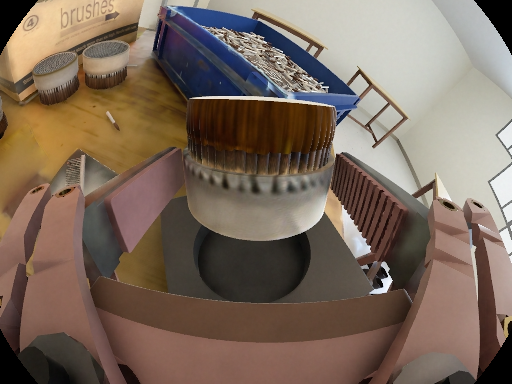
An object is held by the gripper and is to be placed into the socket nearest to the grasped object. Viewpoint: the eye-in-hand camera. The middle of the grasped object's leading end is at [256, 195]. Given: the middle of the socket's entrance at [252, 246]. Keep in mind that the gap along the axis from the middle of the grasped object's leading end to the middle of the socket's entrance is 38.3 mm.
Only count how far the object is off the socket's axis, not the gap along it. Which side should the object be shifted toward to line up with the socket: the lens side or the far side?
the lens side

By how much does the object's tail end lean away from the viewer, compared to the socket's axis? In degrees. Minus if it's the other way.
+17

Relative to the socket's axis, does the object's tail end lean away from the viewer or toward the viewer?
Away

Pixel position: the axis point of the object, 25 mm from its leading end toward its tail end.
[258, 155]

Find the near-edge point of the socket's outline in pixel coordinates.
[247, 304]

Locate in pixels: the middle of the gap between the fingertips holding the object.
[258, 160]

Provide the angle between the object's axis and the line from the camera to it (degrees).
61

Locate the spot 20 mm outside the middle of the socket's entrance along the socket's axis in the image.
[253, 231]

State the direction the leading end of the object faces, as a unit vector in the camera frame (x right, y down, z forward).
[-0.05, 0.88, 0.47]

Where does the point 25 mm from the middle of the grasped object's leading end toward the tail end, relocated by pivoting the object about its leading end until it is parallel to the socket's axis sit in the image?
[258, 162]

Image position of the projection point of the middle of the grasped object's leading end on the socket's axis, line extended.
[255, 213]
